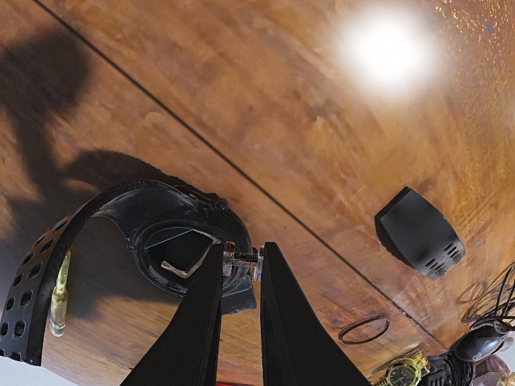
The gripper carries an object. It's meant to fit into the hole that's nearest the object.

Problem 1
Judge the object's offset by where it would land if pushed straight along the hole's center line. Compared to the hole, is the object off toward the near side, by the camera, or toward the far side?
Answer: Toward the near side, 15.3 mm.
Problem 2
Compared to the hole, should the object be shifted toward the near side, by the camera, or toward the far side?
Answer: Toward the far side, 15.3 mm.
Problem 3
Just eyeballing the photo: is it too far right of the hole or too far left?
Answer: It's too far right.
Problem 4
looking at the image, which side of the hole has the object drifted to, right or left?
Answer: right
